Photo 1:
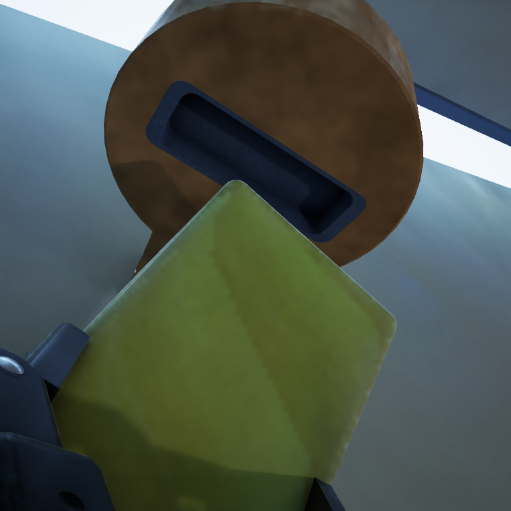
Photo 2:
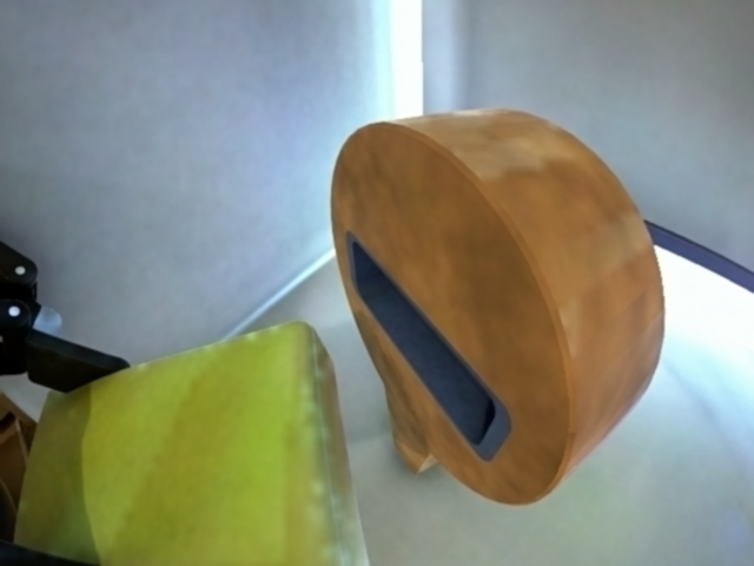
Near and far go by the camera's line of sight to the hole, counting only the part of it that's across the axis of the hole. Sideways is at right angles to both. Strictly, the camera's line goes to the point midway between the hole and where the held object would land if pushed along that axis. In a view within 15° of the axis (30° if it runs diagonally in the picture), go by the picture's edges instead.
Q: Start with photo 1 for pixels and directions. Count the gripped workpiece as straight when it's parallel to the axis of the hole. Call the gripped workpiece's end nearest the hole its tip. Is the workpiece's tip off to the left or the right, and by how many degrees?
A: The right, 20°

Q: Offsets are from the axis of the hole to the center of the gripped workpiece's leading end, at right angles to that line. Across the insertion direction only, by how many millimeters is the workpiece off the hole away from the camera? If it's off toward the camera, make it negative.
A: +10.0 mm

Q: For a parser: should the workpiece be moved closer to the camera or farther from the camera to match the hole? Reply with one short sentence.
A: It should be moved closer to the camera.

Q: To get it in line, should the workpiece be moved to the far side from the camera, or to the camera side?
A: To the camera side, 10.0 mm.

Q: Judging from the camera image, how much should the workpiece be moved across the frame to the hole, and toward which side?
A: 19.5 mm toward the left
